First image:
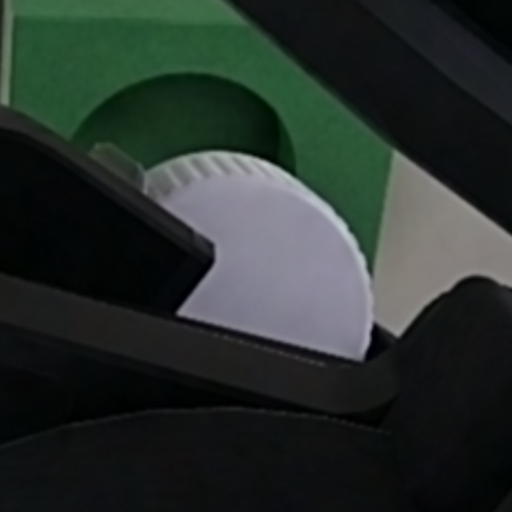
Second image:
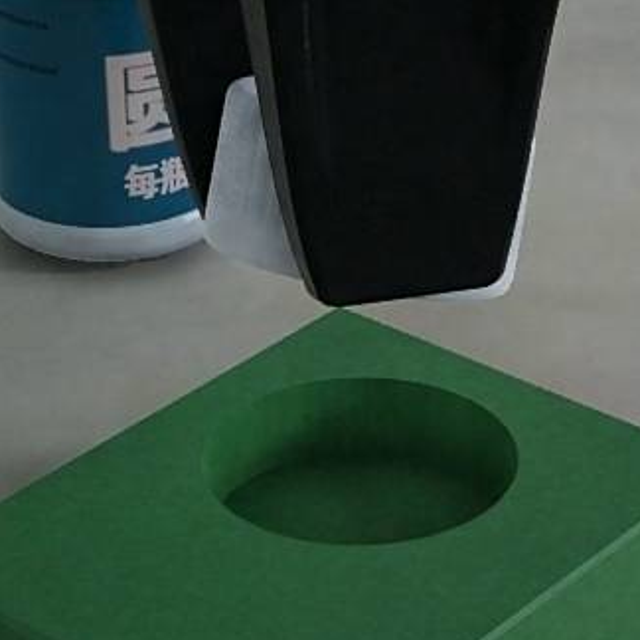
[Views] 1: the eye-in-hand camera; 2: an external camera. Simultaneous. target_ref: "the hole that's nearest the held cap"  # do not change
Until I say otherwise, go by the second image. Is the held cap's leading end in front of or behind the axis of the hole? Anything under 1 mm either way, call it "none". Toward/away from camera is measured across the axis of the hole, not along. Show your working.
The second image: leading end at (357, 261), hole at (360, 457)
The first image: leading end at (211, 281), hole at (178, 182)
Let g be the gap along the axis, d the offset away from the second image's camera, and s the offset to the right in the second image
s ≈ -0.1 mm
In the second image it looks 22.4 mm out along the axis: 0.85 g + 0.53 d = 22.4
In the first image it looks 14.1 mm out along the axis: 0.51 g - 0.81 d - 0.28 s = 14.1
Solving: g = 26.7 mm, d = -0.6 mm
Answer: none
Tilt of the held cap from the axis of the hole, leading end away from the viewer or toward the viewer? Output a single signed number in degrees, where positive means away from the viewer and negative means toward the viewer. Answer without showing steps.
-17
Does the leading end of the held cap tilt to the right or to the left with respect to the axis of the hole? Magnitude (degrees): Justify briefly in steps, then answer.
Leading end at (357, 261)
10 mm back along its center line: (371, 175)
If it were straight, that would be at (356, 182)
The difference has a component of 16.0 px to the right
At about 8.83 px/mm, that's 16.0 / 8.83 = 1.8 mm
Its back end leans asin(1.8 / 10) = 10° that way, so its leading end points to the left
Answer: 10 degrees left
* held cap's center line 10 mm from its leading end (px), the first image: (224, 300)
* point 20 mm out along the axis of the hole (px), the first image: (201, 252)
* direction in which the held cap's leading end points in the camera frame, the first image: [-0.14, -0.03, 0.99]
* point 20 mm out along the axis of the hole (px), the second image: (358, 310)
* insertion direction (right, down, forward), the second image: [-0.01, 0.87, 0.50]
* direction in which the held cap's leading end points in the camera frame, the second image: [-0.18, 0.96, 0.21]
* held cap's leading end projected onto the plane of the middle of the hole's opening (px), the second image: (359, 459)
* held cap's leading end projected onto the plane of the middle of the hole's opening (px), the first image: (179, 185)
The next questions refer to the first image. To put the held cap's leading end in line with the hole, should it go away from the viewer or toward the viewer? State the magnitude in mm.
0.4 mm toward
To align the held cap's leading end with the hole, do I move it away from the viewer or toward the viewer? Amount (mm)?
0.4 mm toward
